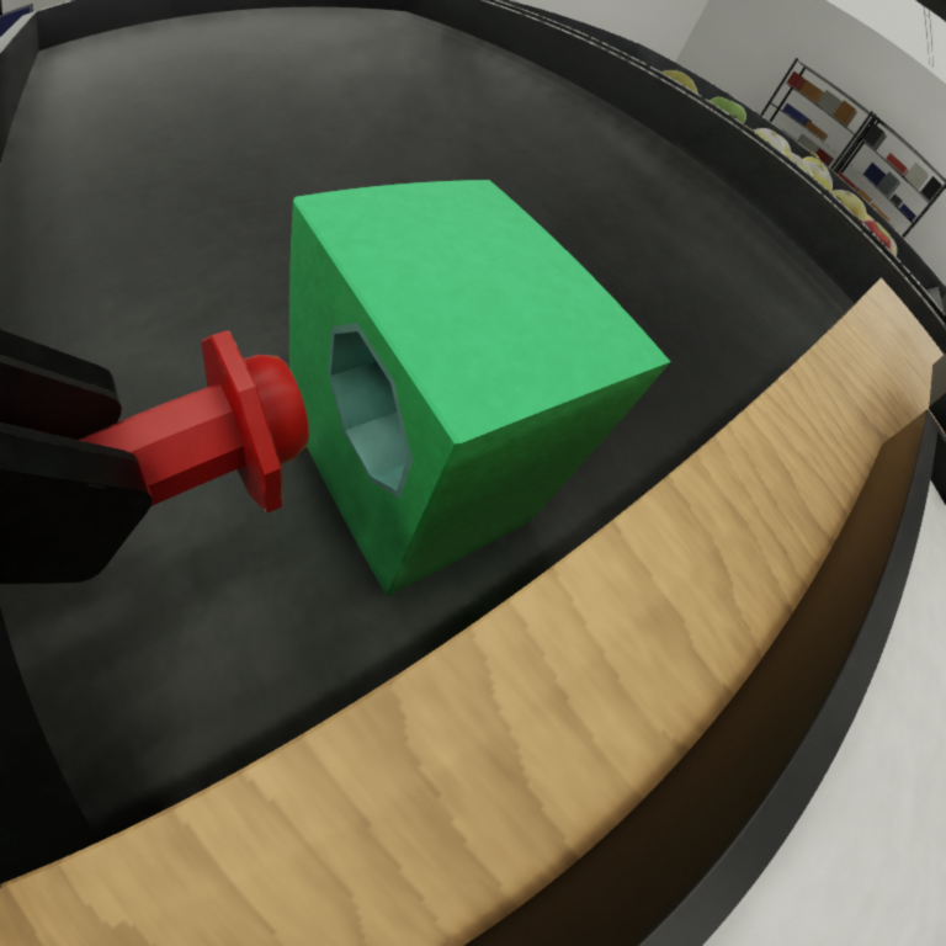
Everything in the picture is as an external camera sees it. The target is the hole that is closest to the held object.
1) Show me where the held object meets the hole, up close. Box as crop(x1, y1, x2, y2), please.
crop(70, 120, 480, 530)
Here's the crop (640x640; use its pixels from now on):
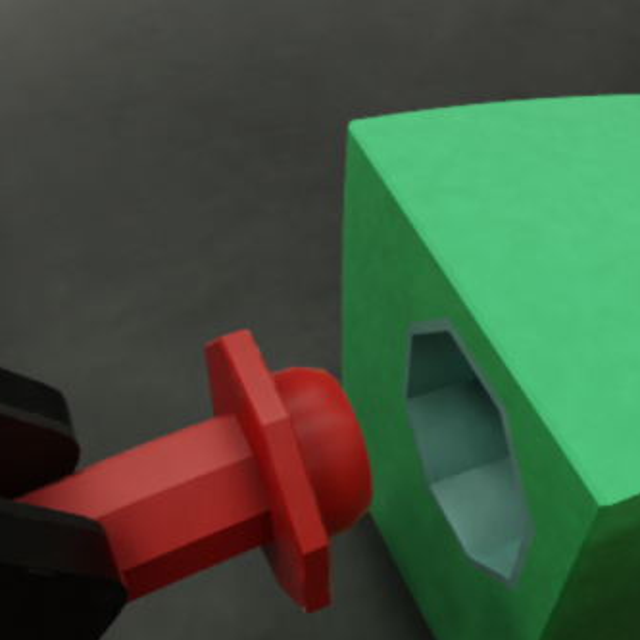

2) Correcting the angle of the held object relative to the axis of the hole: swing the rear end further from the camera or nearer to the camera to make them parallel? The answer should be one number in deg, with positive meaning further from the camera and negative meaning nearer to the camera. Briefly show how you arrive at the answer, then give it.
If it were straight, the held object would be seen about 79° from end-on
It's seen about 74° from end-on
Its rear end leans 79 - 74 = 5° nearer to the camera, so its leading end points further from the camera
Answer: 5

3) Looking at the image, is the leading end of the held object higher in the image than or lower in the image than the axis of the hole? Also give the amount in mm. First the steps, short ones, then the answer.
Leading end at [342, 441], hole at [458, 454]
Gap along the axis ≈ 14.2 mm
Pushed straight in, it lands at [462, 401]
Its miss has a component of 48.5 px toward the top of the picture
Scale that way ≈ 8.64 px/mm
Offset = 48.5 / 8.64 = 5.6 mm
Answer: Higher, 5.6 mm

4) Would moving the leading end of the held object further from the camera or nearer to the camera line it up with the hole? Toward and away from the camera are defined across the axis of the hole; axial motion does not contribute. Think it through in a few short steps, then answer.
Leading end at [342, 441], hole at [458, 454]
Gap along the axis ≈ 14.2 mm
Pushed straight in, it lands at [462, 401]
Its miss has a component of 19.7 px nearer to the camera
Scale that way ≈ 2.98 px/mm
Offset = 19.7 / 2.98 = 6.6 mm
Answer: Further

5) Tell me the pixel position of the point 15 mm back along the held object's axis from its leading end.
[209, 491]

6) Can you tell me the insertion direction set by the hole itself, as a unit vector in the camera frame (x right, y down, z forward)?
[0.80, -0.35, 0.48]

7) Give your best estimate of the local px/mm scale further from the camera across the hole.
2.8

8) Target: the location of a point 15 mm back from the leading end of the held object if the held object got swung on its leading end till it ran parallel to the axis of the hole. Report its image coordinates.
[208, 489]

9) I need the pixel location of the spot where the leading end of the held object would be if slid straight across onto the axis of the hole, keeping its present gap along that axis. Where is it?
[347, 493]

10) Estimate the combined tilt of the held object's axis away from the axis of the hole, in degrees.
4°
